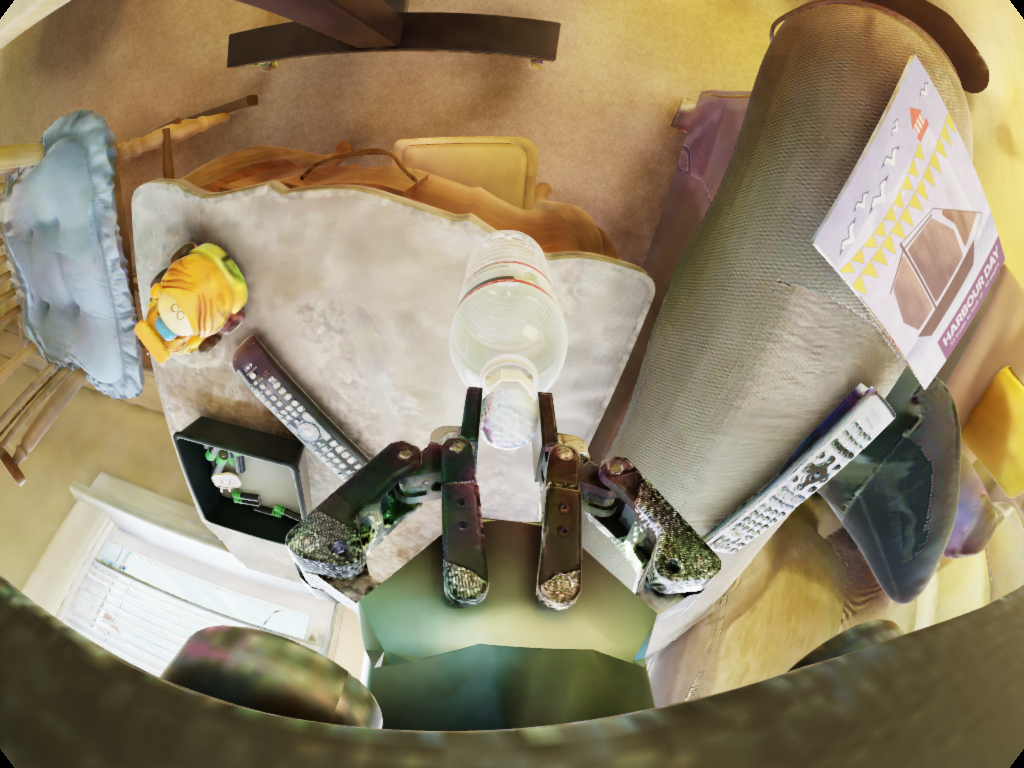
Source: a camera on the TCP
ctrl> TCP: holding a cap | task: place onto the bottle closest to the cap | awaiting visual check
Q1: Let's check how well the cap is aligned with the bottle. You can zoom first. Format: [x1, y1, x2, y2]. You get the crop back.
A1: [450, 350, 550, 450]
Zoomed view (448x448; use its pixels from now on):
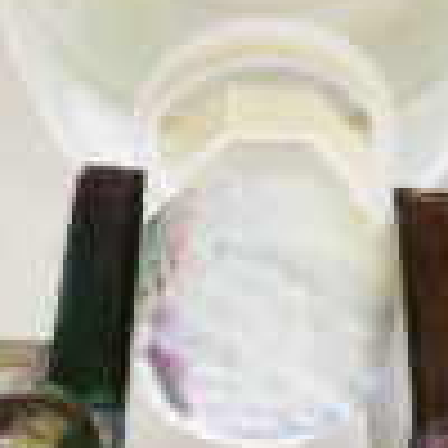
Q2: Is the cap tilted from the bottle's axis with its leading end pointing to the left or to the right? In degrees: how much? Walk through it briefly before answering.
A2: Leading end at [259, 283]
10 mm back along its center line: [259, 346]
If it were straight, that would be at [259, 347]
The difference has a component of 0.2 px to the left
At about 10.5 px/mm, that's 0.2 / 10.5 = 0.0 mm
Its rear end leans asin(0.0 / 10) = 0° that way
Answer: 0°
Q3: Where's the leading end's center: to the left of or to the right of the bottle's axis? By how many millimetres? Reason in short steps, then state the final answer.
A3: Leading end at [259, 283], bottle at [265, 214]
Gap along the axis ≈ 3.5 mm
Pushed straight on, it lands at [258, 262]
Its miss has a component of 7.3 px to the left
Scale that way ≈ 10.0 px/mm
Offset = 7.3 / 10.0 = 0.7 mm
Answer: Left, 0.7 mm
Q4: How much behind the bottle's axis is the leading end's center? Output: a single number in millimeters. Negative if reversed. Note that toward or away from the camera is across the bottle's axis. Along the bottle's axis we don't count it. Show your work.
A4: Leading end at [259, 283], bottle at [265, 214]
Gap along the axis ≈ 3.5 mm
Pushed straight on, it lands at [258, 262]
Its miss has a component of 47.3 px away from the viewer
Scale that way ≈ 8.04 px/mm
Offset = 47.3 / 8.04 = 5.9 mm
Answer: 5.9
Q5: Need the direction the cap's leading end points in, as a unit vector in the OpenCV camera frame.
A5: [-0.01, -0.55, 0.84]
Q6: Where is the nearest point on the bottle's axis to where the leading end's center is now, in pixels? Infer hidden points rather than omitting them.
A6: [265, 235]
